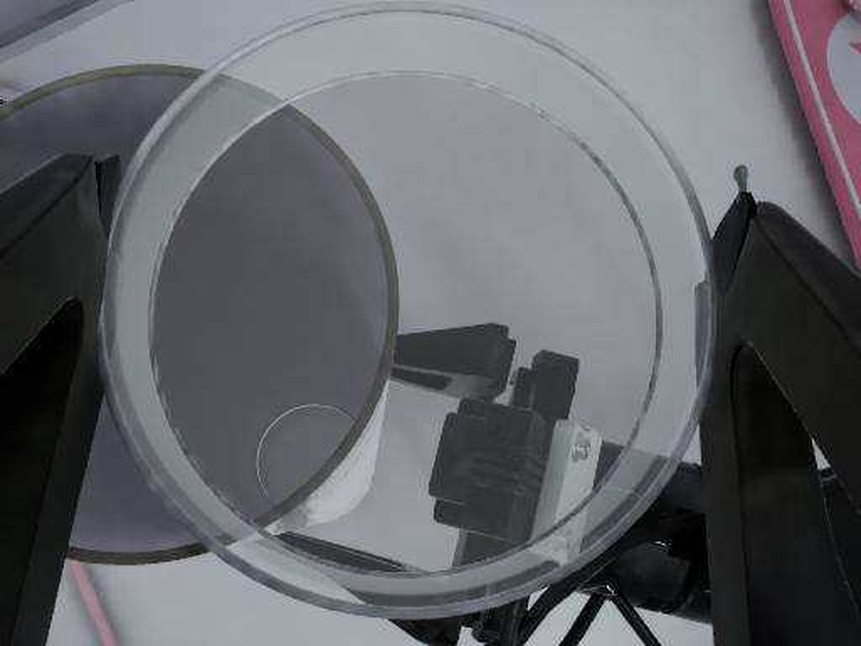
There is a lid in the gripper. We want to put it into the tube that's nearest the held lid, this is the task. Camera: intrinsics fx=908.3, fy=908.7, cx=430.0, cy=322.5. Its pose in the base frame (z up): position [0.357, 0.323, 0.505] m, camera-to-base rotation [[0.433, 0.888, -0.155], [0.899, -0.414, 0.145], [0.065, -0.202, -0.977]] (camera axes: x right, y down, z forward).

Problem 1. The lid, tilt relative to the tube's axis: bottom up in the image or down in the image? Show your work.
Bottom at (408, 314)
10 mm back along its center line: (410, 298)
If it were straight, that would be at (412, 294)
The difference has a component of 3.9 px down in the image
At about 8.96 px/mm, that's 3.9 / 8.96 = 0.4 mm
Its top leans asin(0.4 / 10) = 2° that way, so its bottom points up in the image
So: Up

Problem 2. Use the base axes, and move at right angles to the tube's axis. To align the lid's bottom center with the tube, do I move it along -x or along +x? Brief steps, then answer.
Move right ≈ -33.3 mm, along [0.43, 0.90, 0.00]
Move down in the image ≈ -3.1 mm, along [0.90, -0.43, 0.00]
x: -33.3 × 0.43 + -3.1 × 0.9 = -17.1 mm
So: -x

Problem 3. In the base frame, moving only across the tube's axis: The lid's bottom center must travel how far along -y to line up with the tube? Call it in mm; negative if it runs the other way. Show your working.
Move right ≈ -33.3 mm, along [0.43, 0.90, 0.00]
Move down in the image ≈ -3.1 mm, along [0.90, -0.43, 0.00]
y: -33.3 × 0.9 + -3.1 × -0.43 = -28.6 mm
So: 28.6

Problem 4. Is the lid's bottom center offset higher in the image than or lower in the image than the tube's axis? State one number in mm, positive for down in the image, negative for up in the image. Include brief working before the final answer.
Bottom at (408, 314), tube at (142, 299)
Gap along the axis ≈ 8.1 mm
Pushed straight in, it lands at (405, 327)
Its miss has a component of 24.0 px down in the image
Scale that way ≈ 7.68 px/mm
Offset = 24.0 / 7.68 = 3.1 mm
So: 3.1

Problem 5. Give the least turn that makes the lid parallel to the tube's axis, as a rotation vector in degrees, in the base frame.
[-2, -2, 0]
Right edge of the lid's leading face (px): (662, 316)
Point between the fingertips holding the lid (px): (416, 227)
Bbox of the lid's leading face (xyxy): [149, 72, 662, 578]
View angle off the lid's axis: 10°
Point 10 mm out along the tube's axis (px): (121, 280)
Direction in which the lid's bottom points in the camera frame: [-0.05, 0.16, 0.99]
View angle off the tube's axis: 19°
